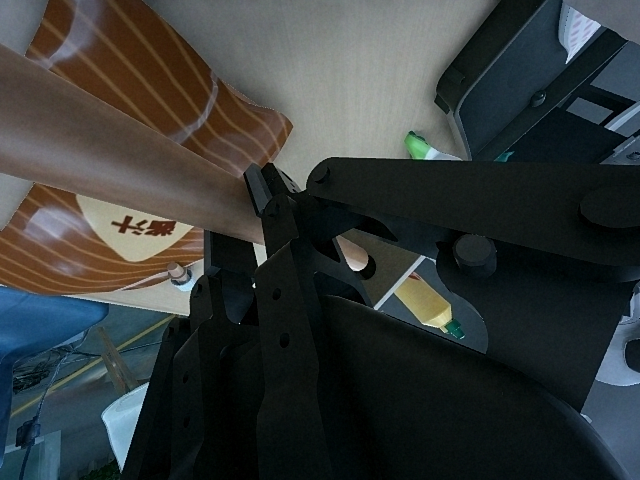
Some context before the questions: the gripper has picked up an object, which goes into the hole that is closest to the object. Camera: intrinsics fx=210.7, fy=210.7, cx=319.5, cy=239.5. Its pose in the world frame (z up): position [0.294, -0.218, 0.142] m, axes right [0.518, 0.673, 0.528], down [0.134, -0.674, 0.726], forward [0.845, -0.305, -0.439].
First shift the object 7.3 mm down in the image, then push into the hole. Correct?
No. Swing the object's back end 5° down in the image, pivoting on its leading end. Then make that move, and slide it straight in.
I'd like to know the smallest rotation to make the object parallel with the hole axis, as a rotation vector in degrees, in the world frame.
[0, 4, 4]
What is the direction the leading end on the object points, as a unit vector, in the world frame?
[1.00, -0.06, 0.07]
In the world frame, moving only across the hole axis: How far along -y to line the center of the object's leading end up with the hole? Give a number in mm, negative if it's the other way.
6.4
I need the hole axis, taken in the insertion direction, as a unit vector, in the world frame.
[1.00, 0.00, 0.00]
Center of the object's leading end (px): (357, 259)
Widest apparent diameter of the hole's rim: 27 px
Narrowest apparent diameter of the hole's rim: 26 px
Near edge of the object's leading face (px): (368, 260)
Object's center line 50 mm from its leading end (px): (335, 249)
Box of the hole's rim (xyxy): [350, 253, 376, 280]
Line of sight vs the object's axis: 23°
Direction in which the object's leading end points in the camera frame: [0.51, 0.23, 0.83]
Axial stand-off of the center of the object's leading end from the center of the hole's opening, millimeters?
Hard to tell at this size: probably 20 to 45 mm. A closer look would settle it.
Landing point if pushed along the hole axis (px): (364, 260)
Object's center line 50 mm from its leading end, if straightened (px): (334, 255)
